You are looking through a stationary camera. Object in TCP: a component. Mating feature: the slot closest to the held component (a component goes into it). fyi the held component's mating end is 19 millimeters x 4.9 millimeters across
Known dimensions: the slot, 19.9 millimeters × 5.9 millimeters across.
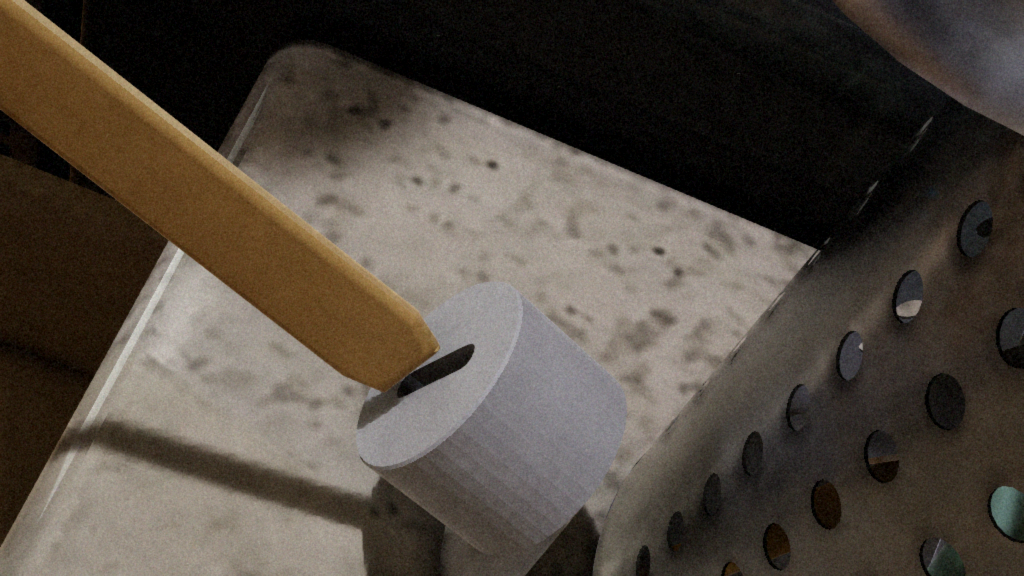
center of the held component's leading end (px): [412, 369]
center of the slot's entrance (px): [435, 370]
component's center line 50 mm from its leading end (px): [191, 188]
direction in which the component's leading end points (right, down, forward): [0.68, 0.61, 0.42]
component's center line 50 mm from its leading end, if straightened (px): [192, 188]
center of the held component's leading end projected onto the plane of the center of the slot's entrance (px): [424, 379]

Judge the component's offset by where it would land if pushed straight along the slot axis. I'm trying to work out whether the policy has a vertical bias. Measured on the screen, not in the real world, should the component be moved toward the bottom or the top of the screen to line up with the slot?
Top

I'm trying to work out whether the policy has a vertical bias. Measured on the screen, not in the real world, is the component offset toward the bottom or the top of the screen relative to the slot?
Bottom

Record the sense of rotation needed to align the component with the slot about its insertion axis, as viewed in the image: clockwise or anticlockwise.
clockwise

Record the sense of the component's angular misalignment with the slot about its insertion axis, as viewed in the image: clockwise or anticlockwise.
anticlockwise
